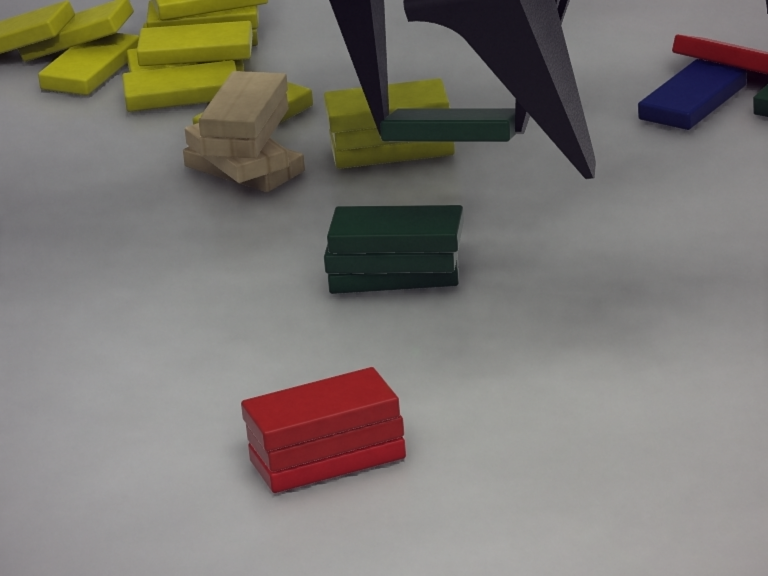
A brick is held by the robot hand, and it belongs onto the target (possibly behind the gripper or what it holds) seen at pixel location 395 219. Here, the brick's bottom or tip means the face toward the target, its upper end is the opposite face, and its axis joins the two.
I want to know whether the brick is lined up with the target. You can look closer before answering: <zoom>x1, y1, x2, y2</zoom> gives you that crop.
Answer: <zoom>270, 0, 680, 410</zoom>
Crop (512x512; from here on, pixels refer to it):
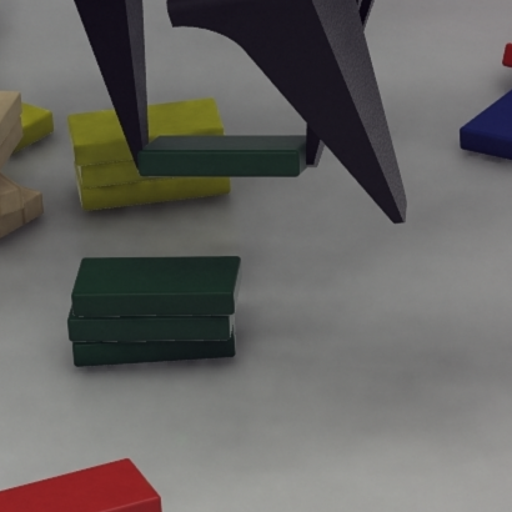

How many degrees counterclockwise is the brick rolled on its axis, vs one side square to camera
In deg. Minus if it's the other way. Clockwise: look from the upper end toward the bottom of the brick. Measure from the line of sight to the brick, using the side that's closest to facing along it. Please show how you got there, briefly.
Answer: Across its bottom, its midline runs from (148, 169) to (308, 169)
Square to the camera, that would run from (145, 173) to (310, 165)
So it's rolled about 14° clockwise
Final answer: -14

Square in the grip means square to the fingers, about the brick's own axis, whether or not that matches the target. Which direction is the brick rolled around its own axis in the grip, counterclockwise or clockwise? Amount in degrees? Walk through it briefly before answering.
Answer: Across its bottom, its midline runs from (148, 169) to (308, 169)
Square in the fingers, that would run from (146, 171) to (309, 167)
So it's rolled about 7° clockwise
Final answer: Clockwise, 7°

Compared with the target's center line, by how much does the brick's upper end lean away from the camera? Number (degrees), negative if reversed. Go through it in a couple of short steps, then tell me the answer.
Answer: If it were straight, the brick would be seen about 64° from end-on
It's seen about 79° from end-on
Its upper end leans 79 - 64 = 15° away from the camera, so its bottom points toward the camera
Final answer: 15

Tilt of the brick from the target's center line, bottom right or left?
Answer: Left

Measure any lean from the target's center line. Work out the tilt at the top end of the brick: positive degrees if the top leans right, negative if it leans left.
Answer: +2°

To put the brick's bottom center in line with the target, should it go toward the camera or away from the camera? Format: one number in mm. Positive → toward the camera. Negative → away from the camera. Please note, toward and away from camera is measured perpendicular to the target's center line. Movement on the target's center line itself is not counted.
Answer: 4.2

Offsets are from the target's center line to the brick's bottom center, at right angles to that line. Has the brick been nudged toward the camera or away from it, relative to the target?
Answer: Away from it

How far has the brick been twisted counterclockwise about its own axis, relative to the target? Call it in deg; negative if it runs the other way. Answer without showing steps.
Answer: -7

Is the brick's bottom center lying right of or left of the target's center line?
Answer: Right

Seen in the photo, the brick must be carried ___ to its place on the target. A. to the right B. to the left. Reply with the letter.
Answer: B
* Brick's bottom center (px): (227, 169)
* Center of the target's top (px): (156, 274)
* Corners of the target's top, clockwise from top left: (80, 255), (242, 253), (233, 292), (69, 294)
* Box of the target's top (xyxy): [69, 253, 242, 294]
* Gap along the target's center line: 26.3 mm
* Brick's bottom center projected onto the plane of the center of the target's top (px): (234, 260)
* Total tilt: 14°
